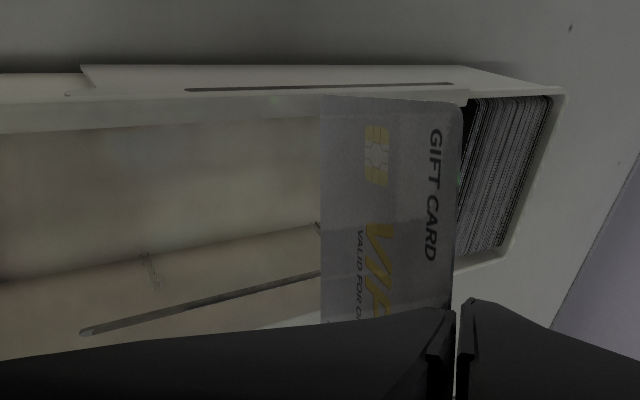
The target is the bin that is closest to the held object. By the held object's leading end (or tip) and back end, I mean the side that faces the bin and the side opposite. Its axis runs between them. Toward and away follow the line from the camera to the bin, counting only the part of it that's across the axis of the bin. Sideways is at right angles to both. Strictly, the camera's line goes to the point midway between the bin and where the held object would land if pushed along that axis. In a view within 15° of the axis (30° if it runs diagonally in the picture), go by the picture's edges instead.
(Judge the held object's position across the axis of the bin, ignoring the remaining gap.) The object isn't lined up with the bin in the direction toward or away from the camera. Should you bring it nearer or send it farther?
Farther
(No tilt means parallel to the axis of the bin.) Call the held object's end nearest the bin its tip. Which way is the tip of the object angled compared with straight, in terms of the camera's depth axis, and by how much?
Away from the camera, 16°
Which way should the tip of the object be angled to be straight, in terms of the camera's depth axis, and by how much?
Toward the camera, 16°
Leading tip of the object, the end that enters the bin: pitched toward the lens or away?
Away
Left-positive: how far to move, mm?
-3.4 mm
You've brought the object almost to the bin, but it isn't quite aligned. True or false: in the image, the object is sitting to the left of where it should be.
True
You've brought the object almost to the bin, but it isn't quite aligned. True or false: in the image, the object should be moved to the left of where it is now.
False
